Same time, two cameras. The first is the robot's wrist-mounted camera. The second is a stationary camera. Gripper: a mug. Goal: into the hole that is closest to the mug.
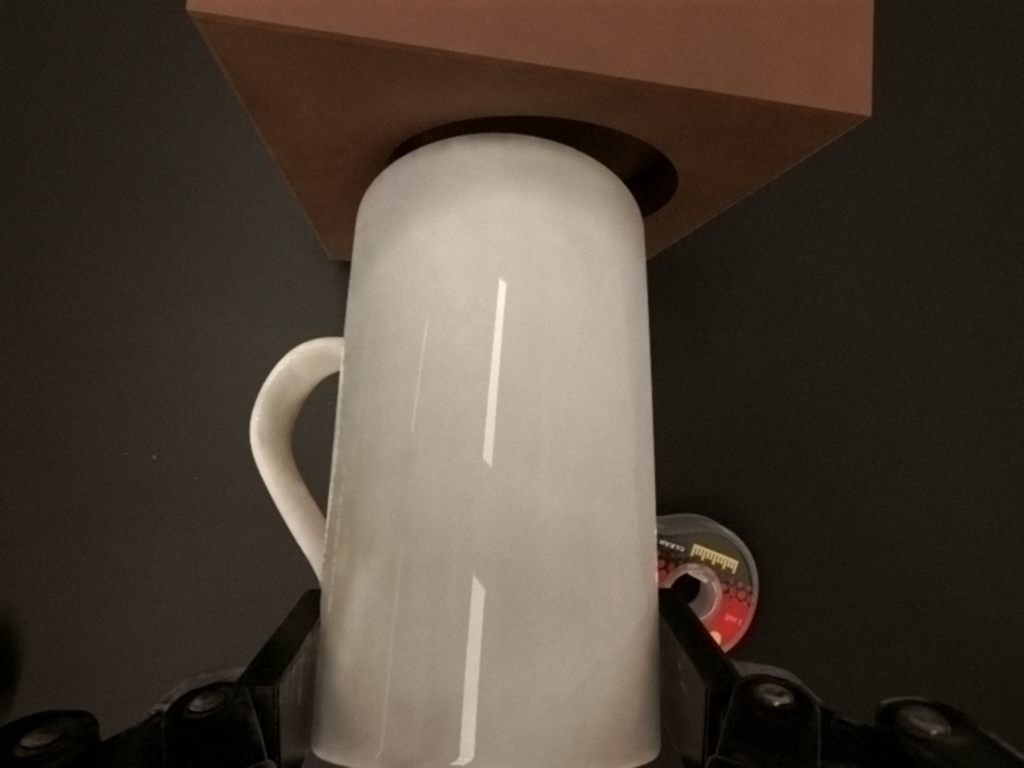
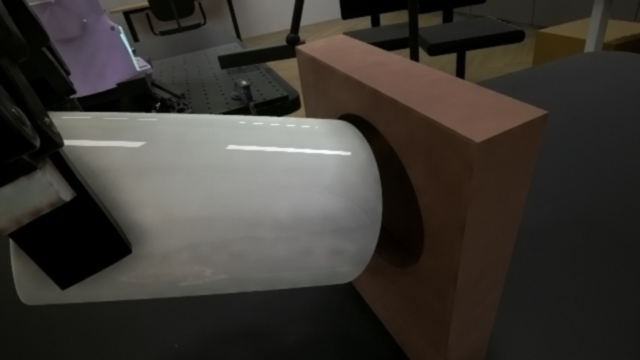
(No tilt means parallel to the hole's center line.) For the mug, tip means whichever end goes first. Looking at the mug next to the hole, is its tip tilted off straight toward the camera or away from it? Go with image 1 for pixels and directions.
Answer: Its tip is tilted off away from the camera.

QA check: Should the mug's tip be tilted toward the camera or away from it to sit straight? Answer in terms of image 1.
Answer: The tip should be tilted 23° toward the camera.

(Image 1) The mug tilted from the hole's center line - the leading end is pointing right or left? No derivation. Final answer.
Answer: left

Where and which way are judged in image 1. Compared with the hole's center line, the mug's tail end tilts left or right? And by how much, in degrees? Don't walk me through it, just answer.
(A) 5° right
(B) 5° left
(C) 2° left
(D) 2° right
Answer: D

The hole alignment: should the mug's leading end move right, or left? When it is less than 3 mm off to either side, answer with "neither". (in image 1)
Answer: right
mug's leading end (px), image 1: [500, 248]
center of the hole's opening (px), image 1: [530, 190]
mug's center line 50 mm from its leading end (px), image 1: [496, 397]
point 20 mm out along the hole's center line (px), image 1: [527, 255]
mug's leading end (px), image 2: [332, 200]
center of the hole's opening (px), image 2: [369, 192]
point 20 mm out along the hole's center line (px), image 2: [336, 207]
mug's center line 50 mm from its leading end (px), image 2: [240, 202]
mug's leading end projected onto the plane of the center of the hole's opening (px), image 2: [361, 188]
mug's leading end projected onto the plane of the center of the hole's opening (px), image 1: [503, 190]
